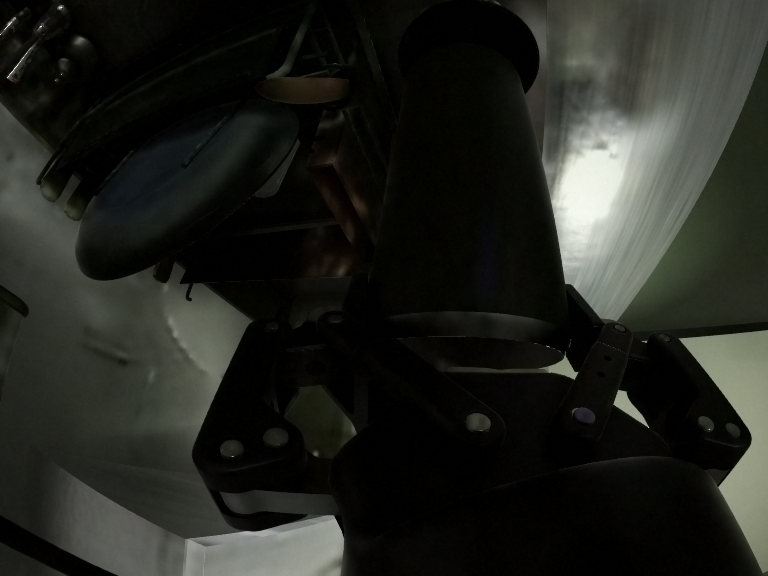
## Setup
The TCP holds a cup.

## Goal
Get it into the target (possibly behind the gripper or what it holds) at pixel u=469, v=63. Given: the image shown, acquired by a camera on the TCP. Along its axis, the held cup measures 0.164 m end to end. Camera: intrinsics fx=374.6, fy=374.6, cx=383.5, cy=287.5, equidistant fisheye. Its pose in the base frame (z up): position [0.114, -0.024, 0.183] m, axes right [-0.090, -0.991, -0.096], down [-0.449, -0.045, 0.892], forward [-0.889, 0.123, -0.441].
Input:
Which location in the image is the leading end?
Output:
[463, 90]
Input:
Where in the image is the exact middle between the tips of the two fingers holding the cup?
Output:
[460, 286]
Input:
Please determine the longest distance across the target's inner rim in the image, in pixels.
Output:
134 px
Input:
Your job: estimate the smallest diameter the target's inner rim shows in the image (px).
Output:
111 px
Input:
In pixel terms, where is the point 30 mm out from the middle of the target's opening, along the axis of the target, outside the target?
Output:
[473, 88]
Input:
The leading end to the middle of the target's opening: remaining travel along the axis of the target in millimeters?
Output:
9.5 mm
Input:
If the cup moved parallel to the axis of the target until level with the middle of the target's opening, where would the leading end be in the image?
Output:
[462, 82]
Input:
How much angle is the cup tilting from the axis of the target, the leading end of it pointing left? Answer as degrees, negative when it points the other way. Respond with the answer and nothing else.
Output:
-1
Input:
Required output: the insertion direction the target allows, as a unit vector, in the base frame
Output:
[0.00, 0.00, -1.00]
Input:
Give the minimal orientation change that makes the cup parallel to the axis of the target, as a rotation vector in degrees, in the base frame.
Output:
[0, 5, 0]
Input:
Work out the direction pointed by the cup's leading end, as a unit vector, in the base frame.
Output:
[0.09, -0.01, -1.00]
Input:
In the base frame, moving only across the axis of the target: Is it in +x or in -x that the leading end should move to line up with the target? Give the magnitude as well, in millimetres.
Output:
+x, 14.3 mm
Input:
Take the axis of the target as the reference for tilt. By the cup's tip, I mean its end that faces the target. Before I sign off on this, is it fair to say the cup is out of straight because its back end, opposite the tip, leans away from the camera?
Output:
Yes
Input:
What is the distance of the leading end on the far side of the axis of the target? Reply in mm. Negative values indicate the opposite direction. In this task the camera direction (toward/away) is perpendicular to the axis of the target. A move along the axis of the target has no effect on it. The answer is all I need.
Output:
13.6
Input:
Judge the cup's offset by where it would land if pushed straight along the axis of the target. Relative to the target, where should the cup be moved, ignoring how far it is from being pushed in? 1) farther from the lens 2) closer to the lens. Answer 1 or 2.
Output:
2
